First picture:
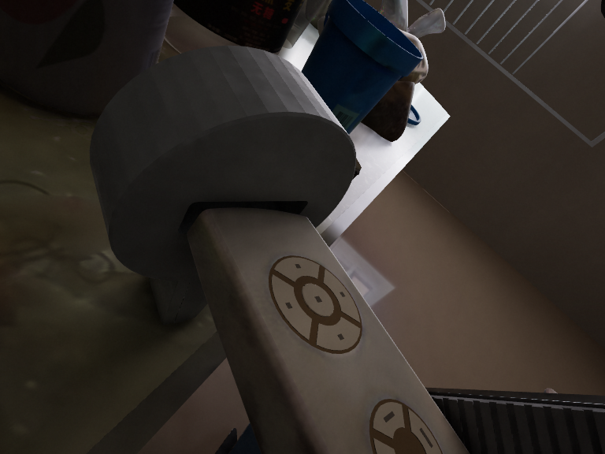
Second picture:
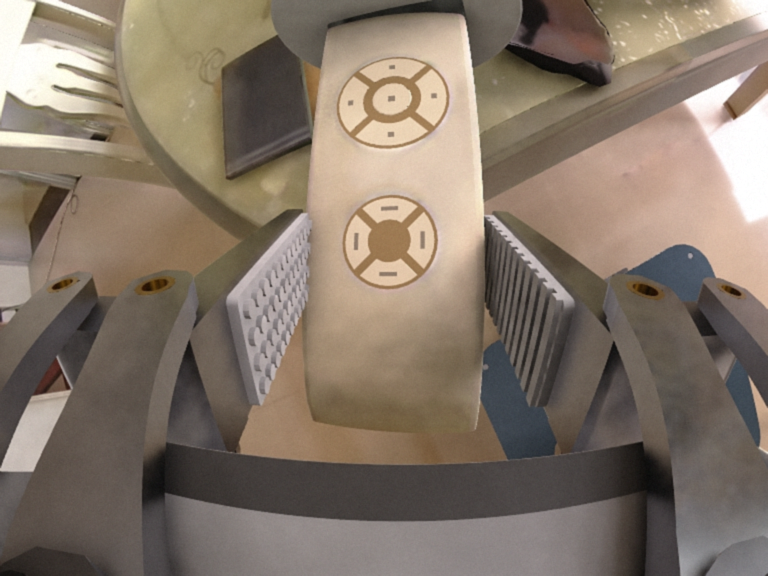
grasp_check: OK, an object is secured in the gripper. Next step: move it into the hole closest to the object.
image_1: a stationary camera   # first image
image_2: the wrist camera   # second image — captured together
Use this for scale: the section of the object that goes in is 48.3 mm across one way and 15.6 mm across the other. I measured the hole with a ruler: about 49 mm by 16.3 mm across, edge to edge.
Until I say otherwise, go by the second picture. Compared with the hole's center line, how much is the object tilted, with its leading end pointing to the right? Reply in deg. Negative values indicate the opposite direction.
1
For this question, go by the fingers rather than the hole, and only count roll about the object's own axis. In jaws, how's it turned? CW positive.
-10°
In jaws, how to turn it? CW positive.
+10°
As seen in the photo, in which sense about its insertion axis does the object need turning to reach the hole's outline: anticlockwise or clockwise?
anticlockwise
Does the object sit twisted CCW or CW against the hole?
It sits twisted 7° CW.
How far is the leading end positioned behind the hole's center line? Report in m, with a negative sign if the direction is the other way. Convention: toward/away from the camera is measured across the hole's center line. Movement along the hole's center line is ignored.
-0.0003
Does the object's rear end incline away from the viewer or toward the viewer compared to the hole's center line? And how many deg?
Toward, 2°
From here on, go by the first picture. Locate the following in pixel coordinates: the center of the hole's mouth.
(249, 216)
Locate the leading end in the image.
(251, 220)
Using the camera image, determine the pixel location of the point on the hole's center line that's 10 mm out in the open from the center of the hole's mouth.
(260, 238)
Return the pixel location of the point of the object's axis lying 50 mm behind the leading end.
(319, 350)
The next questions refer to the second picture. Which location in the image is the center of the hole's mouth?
(397, 22)
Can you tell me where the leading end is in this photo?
(396, 25)
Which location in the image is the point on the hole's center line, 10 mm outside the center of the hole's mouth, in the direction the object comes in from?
(397, 42)
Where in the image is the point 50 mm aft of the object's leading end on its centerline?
(396, 146)
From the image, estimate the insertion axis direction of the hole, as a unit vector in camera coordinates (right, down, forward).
[0.00, -1.00, 0.03]
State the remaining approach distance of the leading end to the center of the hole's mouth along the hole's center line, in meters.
0.0021 m
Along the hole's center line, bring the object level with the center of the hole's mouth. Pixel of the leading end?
(396, 21)
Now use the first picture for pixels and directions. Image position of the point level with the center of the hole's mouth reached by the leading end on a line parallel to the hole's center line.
(249, 215)
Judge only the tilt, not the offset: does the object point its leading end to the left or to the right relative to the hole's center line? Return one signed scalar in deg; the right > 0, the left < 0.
-1
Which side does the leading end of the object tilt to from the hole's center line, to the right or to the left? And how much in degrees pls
Left, 1°
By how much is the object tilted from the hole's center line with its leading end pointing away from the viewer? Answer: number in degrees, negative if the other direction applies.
2
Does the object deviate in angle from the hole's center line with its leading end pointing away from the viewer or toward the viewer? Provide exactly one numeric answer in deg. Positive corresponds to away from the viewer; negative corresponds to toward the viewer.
2
